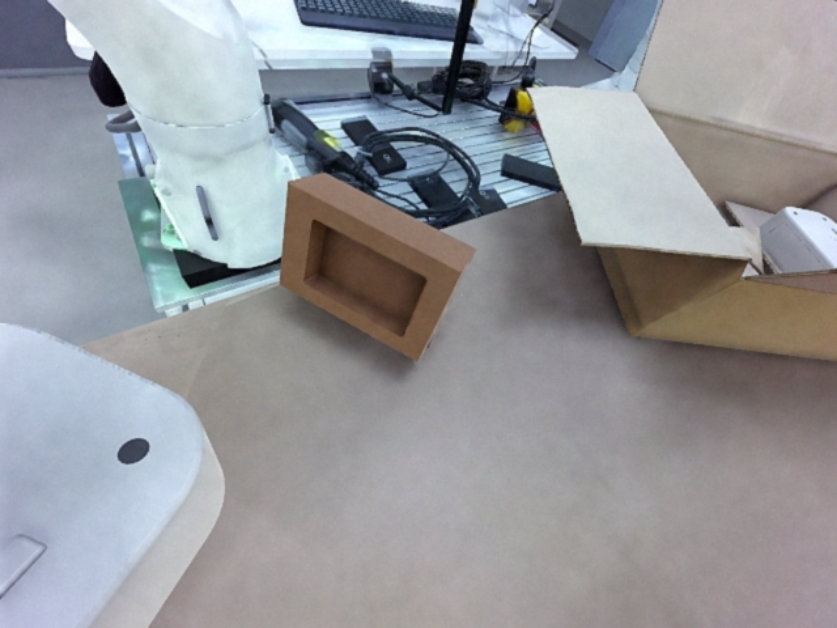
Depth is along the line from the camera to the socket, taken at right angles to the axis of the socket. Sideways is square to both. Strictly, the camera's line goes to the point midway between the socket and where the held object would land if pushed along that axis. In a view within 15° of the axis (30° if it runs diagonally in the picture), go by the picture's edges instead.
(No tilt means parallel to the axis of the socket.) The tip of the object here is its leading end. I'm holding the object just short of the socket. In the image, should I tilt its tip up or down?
Down
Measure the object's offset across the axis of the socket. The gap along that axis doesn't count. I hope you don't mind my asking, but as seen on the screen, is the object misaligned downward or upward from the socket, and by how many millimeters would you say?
Upward, 14.8 mm
